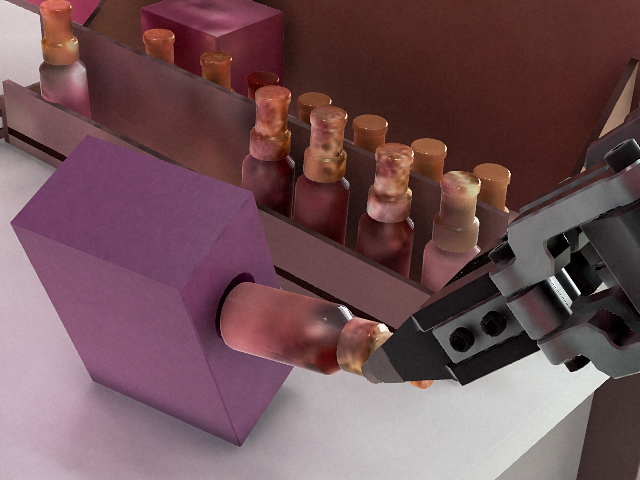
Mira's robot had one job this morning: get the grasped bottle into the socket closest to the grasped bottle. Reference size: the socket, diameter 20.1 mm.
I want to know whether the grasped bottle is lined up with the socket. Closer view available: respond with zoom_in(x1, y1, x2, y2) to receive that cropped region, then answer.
zoom_in(150, 160, 470, 480)
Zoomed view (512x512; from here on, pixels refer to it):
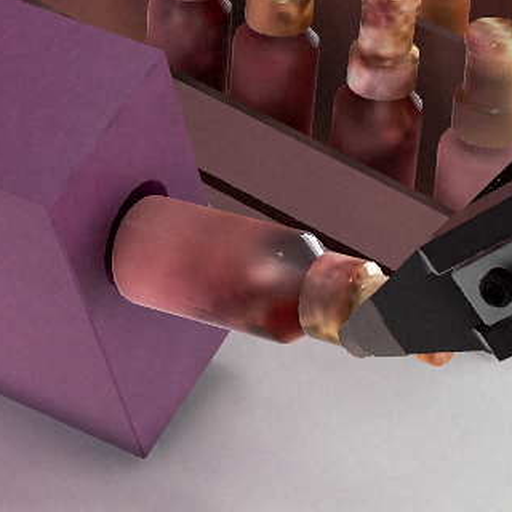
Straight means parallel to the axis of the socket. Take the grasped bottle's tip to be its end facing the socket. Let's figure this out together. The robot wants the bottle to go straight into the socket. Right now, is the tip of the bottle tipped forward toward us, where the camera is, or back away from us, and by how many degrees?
Back away from us, 5 degrees.
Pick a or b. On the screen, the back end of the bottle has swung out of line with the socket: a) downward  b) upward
b
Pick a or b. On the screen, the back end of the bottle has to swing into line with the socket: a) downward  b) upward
a
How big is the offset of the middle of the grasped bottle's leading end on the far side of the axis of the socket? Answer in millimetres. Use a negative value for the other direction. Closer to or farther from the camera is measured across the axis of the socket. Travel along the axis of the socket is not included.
-5
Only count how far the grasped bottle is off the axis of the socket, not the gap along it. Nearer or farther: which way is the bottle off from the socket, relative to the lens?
Nearer
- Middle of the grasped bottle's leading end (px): (138, 246)
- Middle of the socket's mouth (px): (137, 234)
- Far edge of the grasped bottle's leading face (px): (164, 256)
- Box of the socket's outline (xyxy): [104, 179, 169, 288]
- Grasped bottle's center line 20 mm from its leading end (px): (238, 272)
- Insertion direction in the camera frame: [-0.86, -0.30, 0.42]
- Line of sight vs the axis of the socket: 63°
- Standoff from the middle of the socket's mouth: 4 mm
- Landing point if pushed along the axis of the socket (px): (121, 239)
